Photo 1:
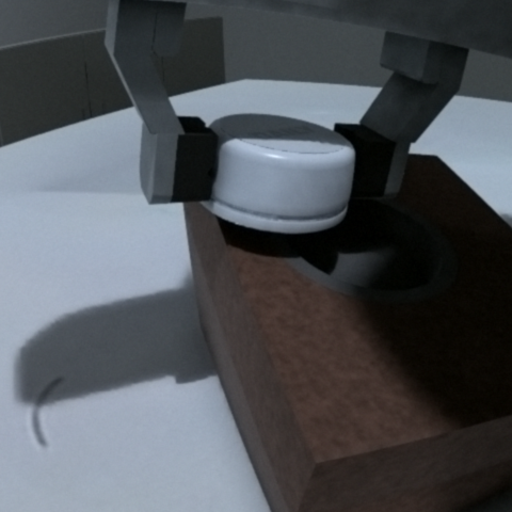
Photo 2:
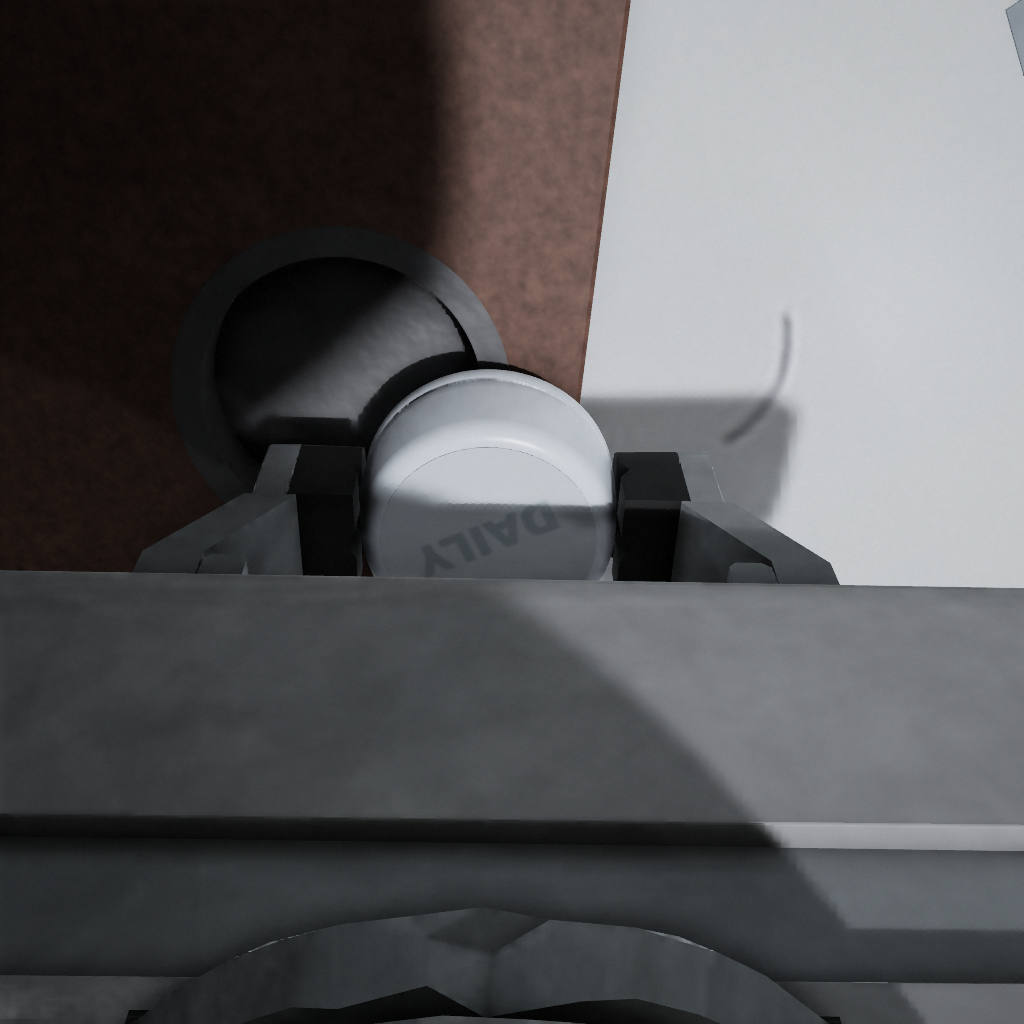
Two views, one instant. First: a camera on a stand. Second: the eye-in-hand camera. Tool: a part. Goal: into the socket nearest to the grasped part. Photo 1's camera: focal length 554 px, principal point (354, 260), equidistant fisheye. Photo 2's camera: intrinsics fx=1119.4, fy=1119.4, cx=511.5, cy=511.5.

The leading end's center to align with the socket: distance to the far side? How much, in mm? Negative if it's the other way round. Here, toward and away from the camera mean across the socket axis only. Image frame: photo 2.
-9
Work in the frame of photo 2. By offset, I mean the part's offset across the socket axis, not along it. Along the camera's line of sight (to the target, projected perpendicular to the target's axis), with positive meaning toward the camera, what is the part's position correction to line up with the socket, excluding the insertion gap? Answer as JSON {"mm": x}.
{"mm": 9}
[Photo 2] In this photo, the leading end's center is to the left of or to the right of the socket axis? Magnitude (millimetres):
right, 25 mm
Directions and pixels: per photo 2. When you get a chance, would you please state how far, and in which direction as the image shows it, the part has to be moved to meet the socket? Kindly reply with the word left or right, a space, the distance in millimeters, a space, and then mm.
left 25 mm
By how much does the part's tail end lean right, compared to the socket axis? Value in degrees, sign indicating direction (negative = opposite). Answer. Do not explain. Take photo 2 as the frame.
0
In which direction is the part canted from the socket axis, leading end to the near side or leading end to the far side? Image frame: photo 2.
near side
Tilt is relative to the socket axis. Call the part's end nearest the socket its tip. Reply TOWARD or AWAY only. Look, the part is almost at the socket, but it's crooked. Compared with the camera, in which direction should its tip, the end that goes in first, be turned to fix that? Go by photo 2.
AWAY
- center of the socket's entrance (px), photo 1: (363, 236)
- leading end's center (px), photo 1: (270, 199)
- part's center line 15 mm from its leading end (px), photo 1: (280, 145)
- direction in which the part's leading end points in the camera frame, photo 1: [-0.21, 0.87, 0.45]
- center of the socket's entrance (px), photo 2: (342, 398)
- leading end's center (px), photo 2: (489, 481)
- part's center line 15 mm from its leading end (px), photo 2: (488, 529)
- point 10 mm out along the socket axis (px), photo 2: (335, 418)
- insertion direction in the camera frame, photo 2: [-0.04, -0.40, 0.91]
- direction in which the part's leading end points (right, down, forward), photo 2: [-0.01, -0.52, 0.86]
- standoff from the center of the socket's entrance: 5 mm
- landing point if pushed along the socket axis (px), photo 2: (488, 468)
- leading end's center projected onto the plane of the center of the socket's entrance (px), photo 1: (267, 216)
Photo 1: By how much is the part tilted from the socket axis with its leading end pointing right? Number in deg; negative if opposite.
+3
